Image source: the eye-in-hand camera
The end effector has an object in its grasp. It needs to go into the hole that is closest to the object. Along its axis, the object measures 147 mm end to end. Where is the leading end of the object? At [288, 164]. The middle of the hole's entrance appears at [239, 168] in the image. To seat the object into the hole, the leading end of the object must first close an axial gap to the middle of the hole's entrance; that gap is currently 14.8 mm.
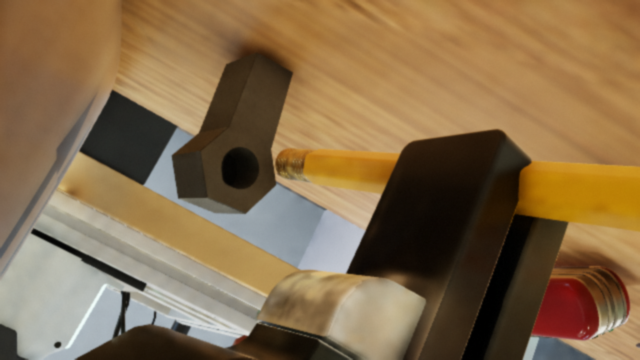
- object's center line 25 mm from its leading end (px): [346, 170]
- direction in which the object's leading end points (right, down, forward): [-0.51, -0.07, 0.86]
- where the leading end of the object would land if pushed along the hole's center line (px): [257, 167]
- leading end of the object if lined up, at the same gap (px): [269, 165]
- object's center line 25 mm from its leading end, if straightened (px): [352, 157]
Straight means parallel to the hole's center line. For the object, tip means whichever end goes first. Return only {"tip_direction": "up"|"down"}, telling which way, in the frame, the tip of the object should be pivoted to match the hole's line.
{"tip_direction": "down"}
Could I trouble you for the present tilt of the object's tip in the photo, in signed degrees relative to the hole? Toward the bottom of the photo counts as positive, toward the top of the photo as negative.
-5°
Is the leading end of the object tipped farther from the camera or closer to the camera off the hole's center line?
farther
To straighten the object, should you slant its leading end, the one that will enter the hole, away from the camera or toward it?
toward
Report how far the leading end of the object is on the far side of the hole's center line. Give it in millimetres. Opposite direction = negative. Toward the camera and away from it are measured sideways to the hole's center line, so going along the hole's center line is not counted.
5
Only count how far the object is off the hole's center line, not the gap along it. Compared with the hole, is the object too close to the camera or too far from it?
Too far
